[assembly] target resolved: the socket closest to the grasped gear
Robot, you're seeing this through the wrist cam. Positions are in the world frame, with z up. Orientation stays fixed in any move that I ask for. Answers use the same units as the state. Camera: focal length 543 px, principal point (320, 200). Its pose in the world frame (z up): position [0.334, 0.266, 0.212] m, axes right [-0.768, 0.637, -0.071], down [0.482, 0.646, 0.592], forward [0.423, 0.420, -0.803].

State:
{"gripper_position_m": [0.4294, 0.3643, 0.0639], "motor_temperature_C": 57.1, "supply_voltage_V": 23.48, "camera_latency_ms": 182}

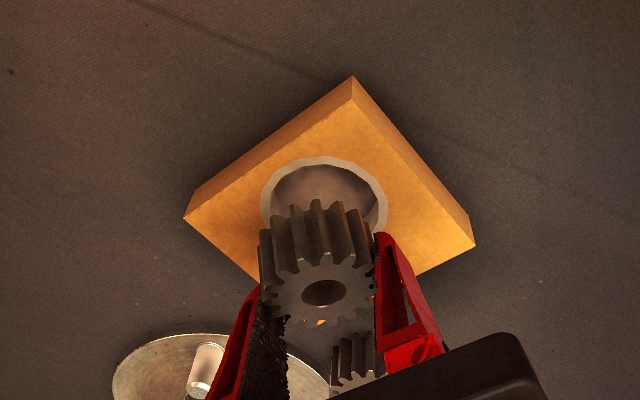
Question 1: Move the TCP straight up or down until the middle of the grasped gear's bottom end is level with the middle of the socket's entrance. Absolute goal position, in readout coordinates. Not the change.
[0.4294, 0.3643, 0.0472]
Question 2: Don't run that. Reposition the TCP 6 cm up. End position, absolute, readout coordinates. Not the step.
[0.4294, 0.3643, 0.1239]
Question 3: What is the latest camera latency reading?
182 ms
